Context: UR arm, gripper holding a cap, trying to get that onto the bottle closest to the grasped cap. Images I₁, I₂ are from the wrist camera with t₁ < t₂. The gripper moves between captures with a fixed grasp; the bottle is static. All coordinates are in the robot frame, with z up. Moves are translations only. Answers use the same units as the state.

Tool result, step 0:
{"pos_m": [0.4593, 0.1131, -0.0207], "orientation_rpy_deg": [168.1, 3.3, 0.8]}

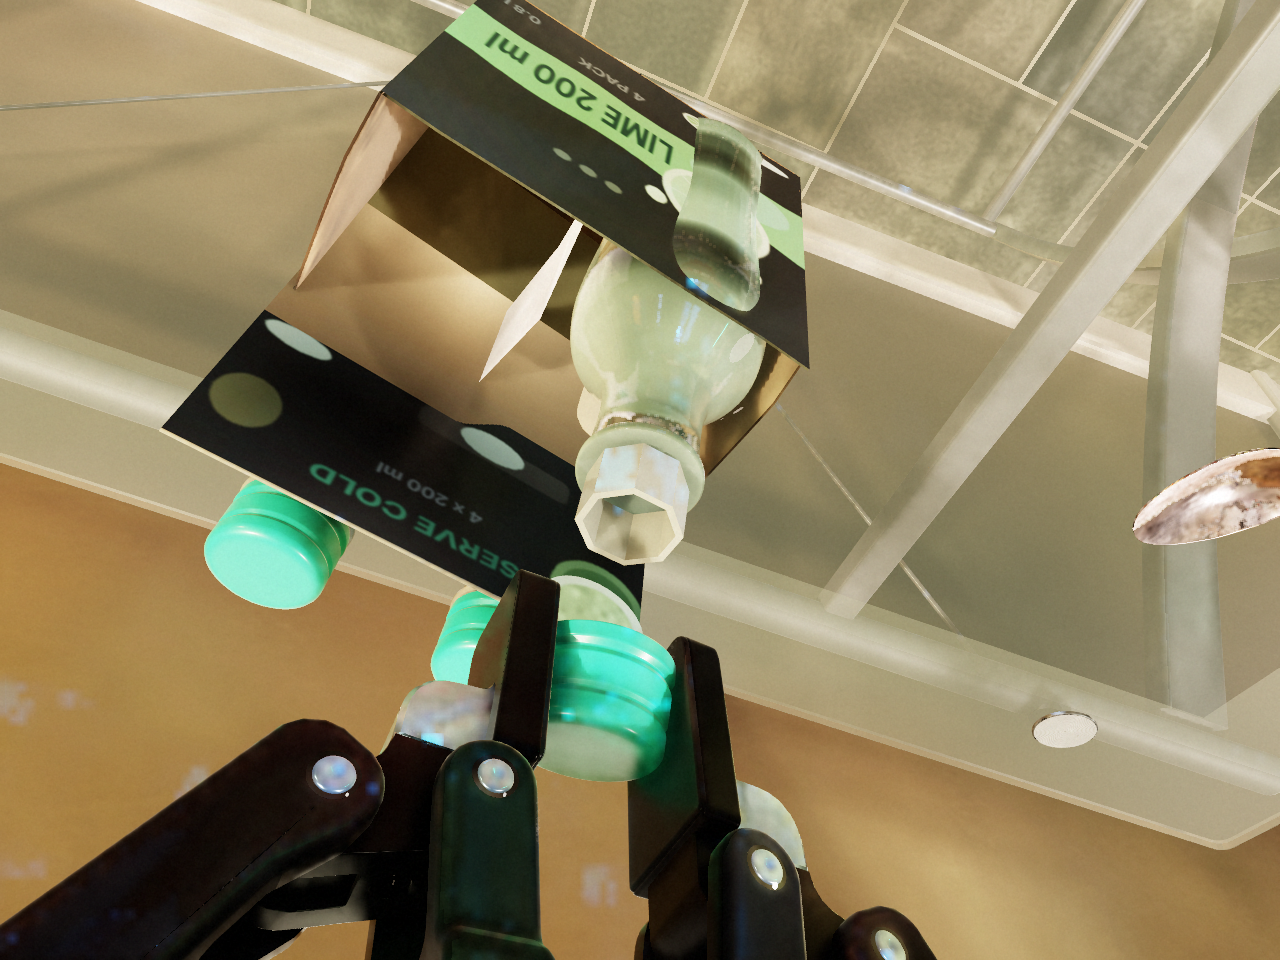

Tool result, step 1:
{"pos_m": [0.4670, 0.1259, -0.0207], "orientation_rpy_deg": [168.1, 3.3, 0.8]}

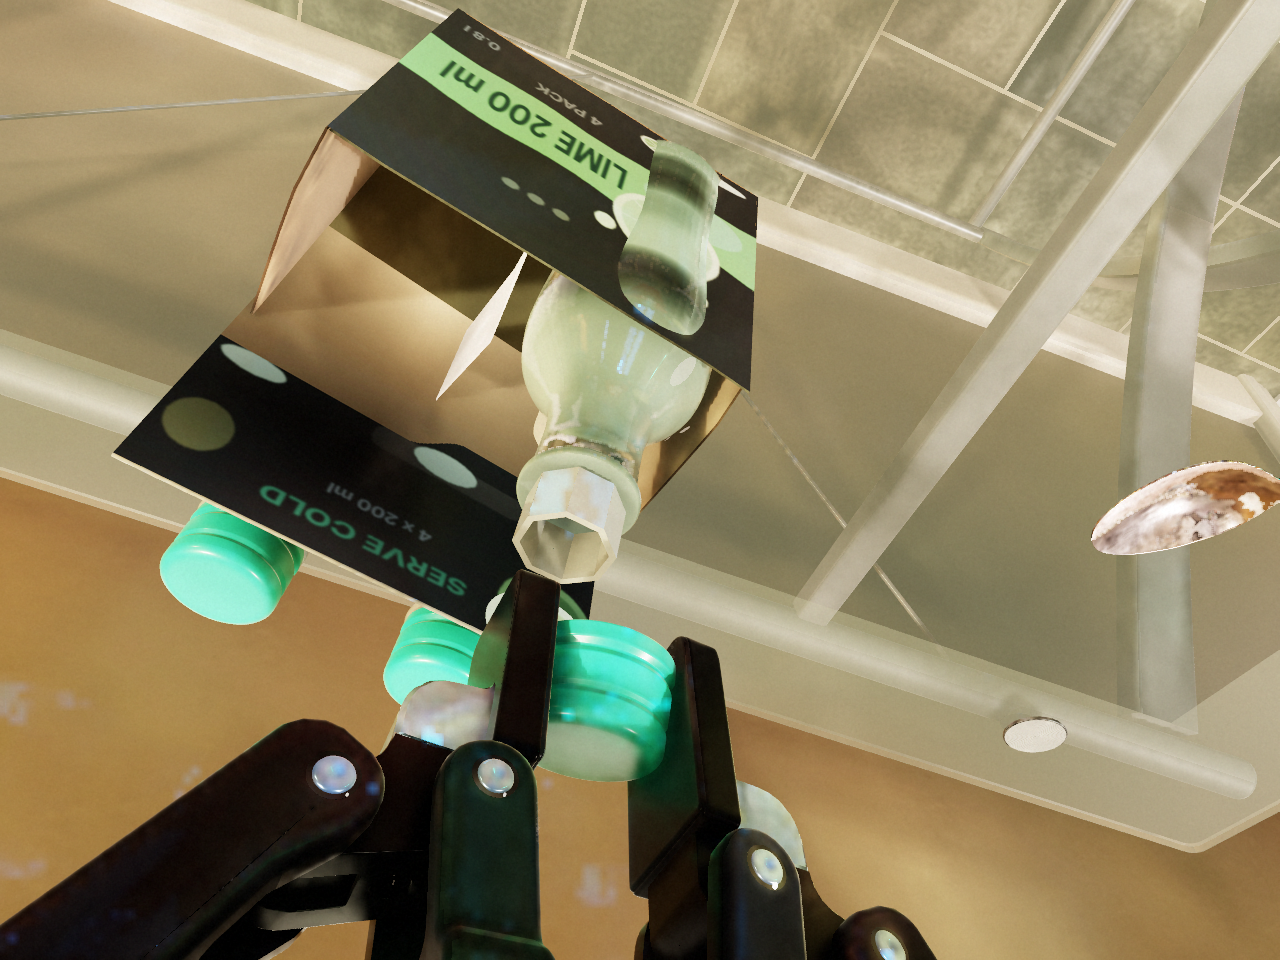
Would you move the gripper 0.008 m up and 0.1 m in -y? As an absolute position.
[0.4670, 0.0259, -0.0127]
